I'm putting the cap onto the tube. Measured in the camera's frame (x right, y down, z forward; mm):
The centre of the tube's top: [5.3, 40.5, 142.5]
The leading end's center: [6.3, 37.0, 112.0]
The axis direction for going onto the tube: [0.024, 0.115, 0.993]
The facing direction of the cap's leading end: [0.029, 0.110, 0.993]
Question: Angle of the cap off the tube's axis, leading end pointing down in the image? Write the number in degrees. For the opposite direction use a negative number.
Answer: -0.3
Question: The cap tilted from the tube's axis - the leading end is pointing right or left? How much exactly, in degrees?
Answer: Right, 0.2 deg
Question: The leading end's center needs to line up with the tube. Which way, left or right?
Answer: Left
